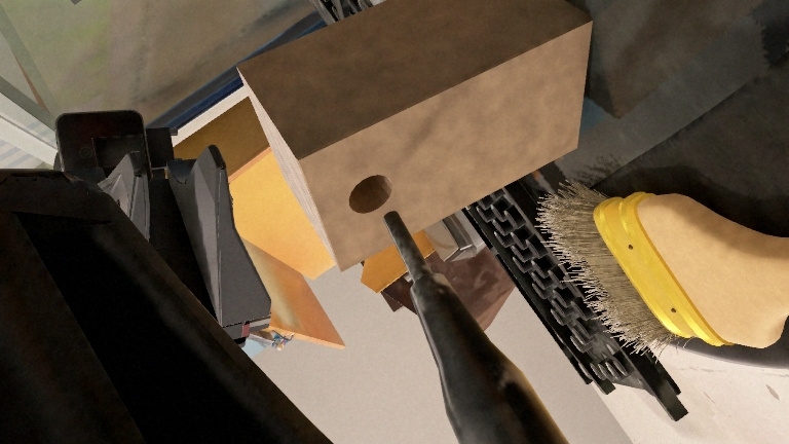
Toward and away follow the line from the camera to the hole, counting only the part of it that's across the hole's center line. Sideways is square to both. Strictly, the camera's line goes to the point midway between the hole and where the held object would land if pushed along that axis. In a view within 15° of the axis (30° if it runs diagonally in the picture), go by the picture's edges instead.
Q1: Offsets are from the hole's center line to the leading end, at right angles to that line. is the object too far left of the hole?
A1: no

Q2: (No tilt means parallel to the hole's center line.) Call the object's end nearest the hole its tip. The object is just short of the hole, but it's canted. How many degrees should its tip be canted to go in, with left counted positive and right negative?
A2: +7°

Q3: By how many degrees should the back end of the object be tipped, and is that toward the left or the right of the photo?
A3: 7°, toward the right.

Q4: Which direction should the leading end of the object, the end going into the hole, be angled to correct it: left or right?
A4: left

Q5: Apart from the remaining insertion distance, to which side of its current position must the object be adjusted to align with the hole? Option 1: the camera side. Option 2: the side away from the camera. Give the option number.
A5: 1

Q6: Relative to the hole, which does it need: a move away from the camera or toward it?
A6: toward

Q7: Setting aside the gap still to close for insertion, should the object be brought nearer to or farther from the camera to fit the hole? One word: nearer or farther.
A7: nearer
